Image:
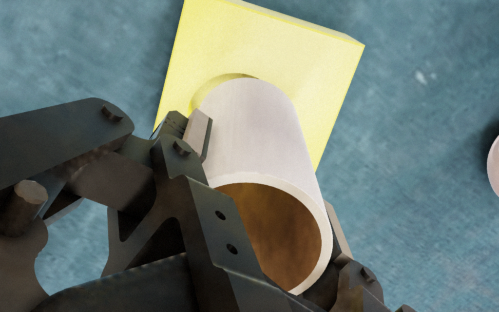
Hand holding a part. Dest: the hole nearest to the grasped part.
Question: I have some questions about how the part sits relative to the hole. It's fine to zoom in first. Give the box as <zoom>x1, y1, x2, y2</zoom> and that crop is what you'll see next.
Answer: <zoom>30, 0, 320, 290</zoom>
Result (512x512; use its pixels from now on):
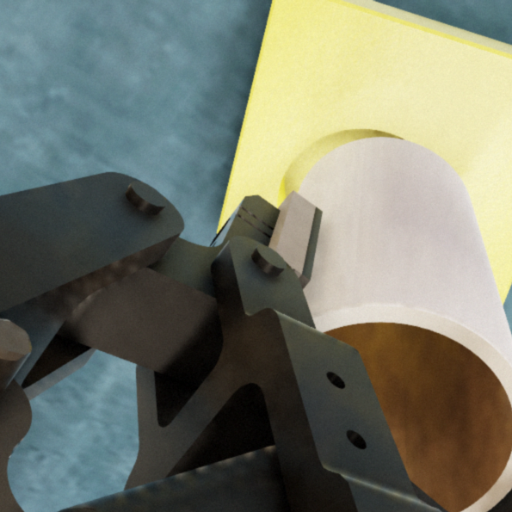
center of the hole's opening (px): (364, 210)
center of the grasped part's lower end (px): (384, 220)
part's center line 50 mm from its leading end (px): (384, 305)
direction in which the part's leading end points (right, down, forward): [0.00, -0.41, 0.91]
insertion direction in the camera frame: [-0.03, -0.38, 0.92]
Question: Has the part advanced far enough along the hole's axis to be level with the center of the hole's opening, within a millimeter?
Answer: no
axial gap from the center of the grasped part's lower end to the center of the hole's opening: 29.9 mm
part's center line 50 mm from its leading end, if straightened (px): (390, 297)
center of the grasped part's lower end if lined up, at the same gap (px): (364, 245)
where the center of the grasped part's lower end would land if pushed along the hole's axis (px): (381, 189)
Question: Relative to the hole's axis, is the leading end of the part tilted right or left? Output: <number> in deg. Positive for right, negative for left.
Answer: 2
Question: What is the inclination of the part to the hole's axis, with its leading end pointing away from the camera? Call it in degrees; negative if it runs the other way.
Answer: -2
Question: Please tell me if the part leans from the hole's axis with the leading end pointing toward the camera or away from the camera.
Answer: toward
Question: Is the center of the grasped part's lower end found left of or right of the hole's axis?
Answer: right
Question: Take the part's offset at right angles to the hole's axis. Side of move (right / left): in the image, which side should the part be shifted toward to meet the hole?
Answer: Left
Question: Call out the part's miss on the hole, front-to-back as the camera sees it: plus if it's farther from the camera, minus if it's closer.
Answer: -6.6 mm
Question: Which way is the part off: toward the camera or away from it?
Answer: Toward the camera, 6.6 mm.
